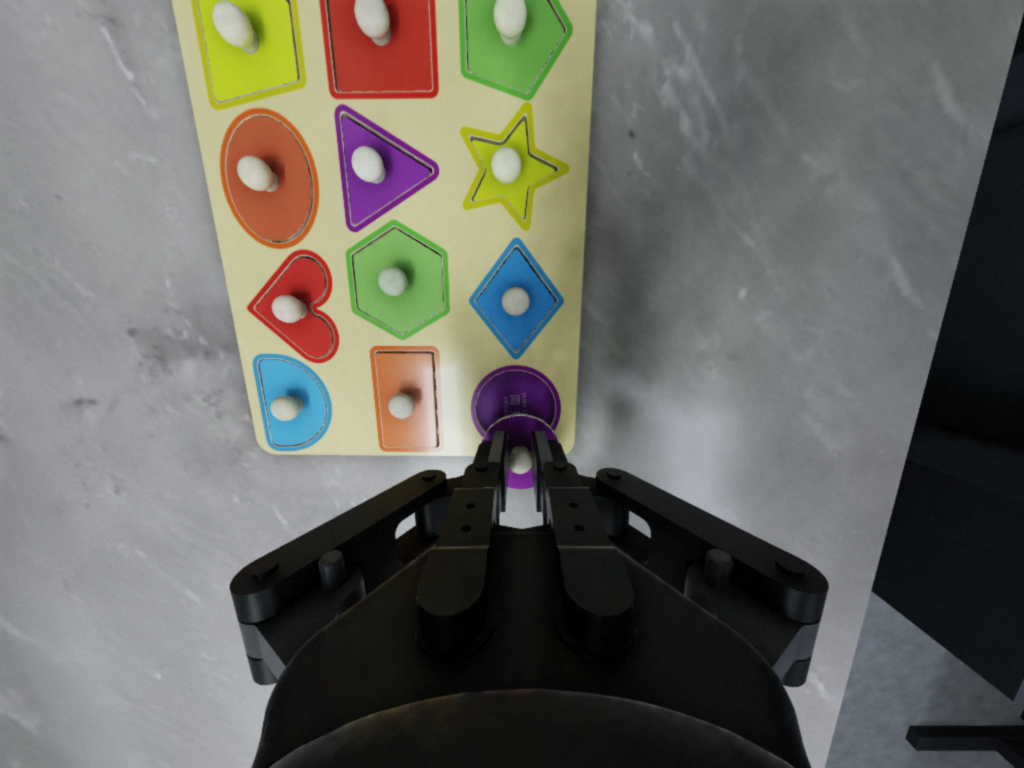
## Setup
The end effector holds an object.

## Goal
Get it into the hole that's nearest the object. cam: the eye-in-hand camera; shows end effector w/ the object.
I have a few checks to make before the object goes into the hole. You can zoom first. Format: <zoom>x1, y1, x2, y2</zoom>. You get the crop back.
<zoom>430, 340, 670, 580</zoom>
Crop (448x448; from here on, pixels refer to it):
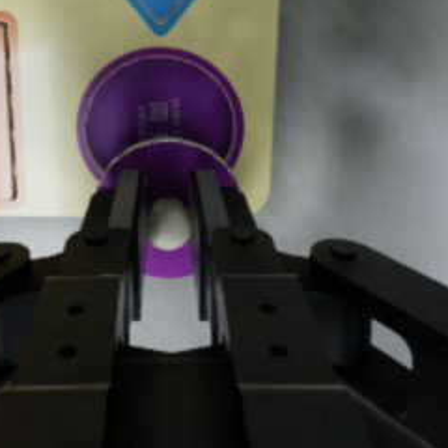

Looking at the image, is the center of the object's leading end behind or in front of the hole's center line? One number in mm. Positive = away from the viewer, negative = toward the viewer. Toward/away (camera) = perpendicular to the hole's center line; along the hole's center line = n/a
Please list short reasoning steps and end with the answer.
Leading end at x=168, y=206, hole at x=160, y=130
Gap along the axis ≈ 6.8 mm
Pushed straight in, it lands at x=168, y=197
Its miss has a component of 67.1 px away from the viewer
Scale that way ≈ 3.19 px/mm
Offset = 67.1 / 3.19 = 21.0 mm
Answer: 21.0
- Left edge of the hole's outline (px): x=85, y=130
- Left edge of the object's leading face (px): x=94, y=206
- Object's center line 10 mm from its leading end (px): x=168, y=223
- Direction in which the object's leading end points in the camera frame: [0.03, -0.24, 0.97]
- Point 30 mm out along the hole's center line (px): x=159, y=167
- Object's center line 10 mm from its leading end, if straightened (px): x=168, y=222
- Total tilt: 1°
